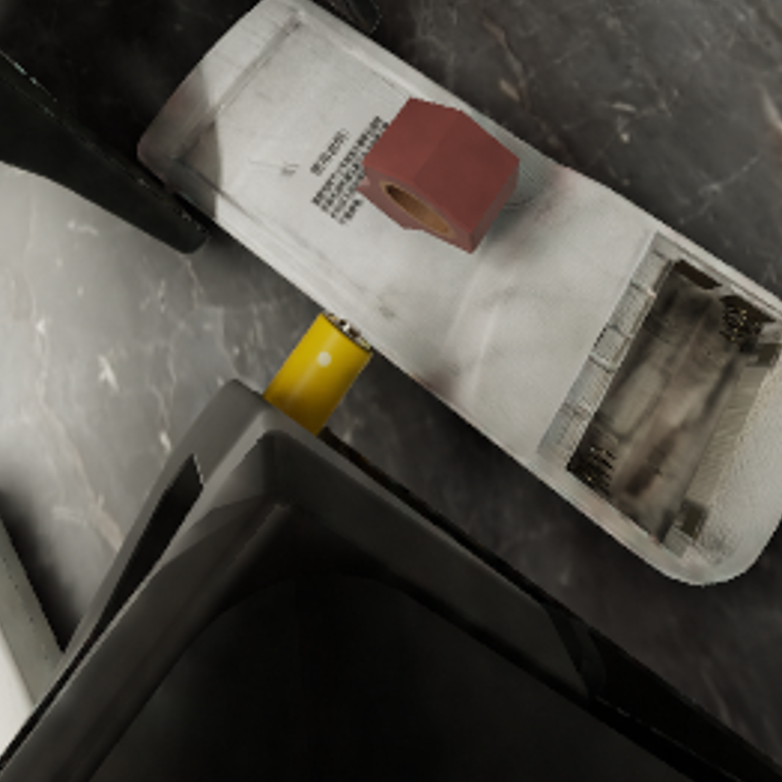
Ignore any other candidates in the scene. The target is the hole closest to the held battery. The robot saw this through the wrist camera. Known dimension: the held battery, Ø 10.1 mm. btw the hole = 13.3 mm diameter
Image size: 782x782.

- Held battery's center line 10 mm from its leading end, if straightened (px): x=313, y=382
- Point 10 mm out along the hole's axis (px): x=382, y=258
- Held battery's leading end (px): x=352, y=324
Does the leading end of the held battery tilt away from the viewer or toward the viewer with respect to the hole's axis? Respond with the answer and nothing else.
Toward
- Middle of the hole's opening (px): x=416, y=209
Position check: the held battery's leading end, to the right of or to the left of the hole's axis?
Right
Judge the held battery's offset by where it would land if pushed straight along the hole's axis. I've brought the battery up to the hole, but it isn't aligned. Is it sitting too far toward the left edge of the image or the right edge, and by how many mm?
The right edge, 2.0 mm
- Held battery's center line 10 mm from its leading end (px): x=313, y=380
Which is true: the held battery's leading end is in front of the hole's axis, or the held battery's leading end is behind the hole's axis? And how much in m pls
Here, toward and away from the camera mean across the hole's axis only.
Hard to tell from this view: somewhere between 0.0130 m in front and 0.0020 m in front. I'd look again from closer, or from another side.
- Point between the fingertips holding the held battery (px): x=263, y=459
